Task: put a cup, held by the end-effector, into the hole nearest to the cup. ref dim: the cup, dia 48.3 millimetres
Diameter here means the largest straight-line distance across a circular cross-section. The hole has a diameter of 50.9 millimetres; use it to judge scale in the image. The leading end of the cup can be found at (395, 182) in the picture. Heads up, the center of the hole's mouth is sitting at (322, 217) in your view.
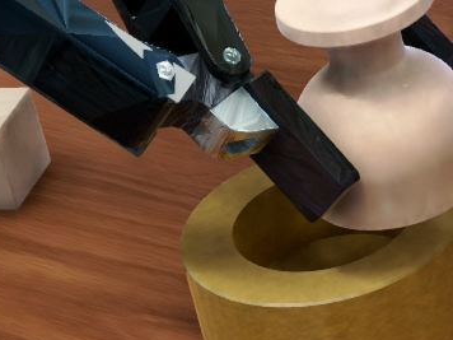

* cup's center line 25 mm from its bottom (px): (377, 102)
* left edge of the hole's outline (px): (232, 237)
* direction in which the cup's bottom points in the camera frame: [0.25, 0.82, 0.51]
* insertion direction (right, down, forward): [0.23, 0.82, 0.53]
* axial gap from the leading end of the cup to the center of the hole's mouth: 17.1 mm
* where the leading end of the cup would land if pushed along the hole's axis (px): (406, 235)
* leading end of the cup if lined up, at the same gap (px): (310, 166)
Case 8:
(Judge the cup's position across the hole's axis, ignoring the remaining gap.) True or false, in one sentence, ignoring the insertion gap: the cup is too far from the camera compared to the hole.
False, it is not too far from the camera.
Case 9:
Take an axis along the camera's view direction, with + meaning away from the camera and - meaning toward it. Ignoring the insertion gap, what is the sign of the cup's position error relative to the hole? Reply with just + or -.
-
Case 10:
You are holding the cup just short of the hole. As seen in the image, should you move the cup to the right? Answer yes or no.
No
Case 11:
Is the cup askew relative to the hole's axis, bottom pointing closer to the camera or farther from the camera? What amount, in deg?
1.2° closer
